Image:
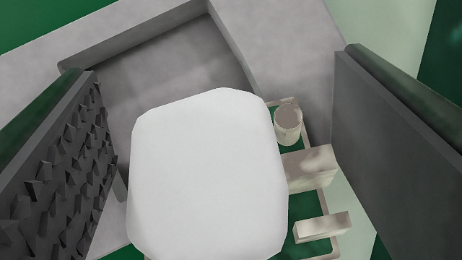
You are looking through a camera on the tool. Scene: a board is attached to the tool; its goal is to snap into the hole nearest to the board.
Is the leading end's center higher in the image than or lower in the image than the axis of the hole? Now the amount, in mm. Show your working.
Leading end at [231, 190], hole at [166, 94]
Gap along the axis ≈ 7.9 mm
Pushed straight in, it lands at [231, 188]
Its miss has a component of 93.7 px toward the bottom of the picture
Scale that way ≈ 3.98 px/mm
Offset = 93.7 / 3.98 = 23.5 mm
Answer: Lower, 23.5 mm
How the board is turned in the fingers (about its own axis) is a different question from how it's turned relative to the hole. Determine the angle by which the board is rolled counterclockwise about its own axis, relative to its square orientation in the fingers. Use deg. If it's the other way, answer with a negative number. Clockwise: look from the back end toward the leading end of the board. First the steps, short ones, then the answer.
Across its leading end, its midline runs from [141, 209] to [322, 171]
Square in the fingers, that would run from [141, 200] to [324, 179]
So it's rolled about 6° counterclockwise
Answer: 6
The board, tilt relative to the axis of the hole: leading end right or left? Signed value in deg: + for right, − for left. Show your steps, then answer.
Leading end at [231, 190]
20 mm back along its center line: [220, 166]
If it were straight, that would be at [230, 197]
The difference has a component of 10.2 px left
At about 5.52 px/mm, that's 10.2 / 5.52 = 1.8 mm
Its back end leans asin(1.8 / 20) = 5° that way, so its leading end points right
Answer: 5
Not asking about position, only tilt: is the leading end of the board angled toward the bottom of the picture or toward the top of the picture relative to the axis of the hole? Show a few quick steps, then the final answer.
Leading end at [231, 190]
20 mm back along its center line: [220, 166]
If it were straight, that would be at [230, 197]
The difference has a component of 30.3 px toward the top of the picture
At about 5.56 px/mm, that's 30.3 / 5.56 = 5.4 mm
Its back end leans asin(5.4 / 20) = 16° that way, so its leading end points toward the bottom of the picture
Answer: Down
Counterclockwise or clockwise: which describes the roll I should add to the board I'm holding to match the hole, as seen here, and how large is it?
Counterclockwise, 14°.
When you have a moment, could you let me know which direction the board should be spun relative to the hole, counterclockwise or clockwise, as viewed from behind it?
Counterclockwise
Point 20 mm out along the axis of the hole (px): [149, 77]
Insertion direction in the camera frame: [0.01, 0.09, 1.00]
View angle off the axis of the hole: 14°
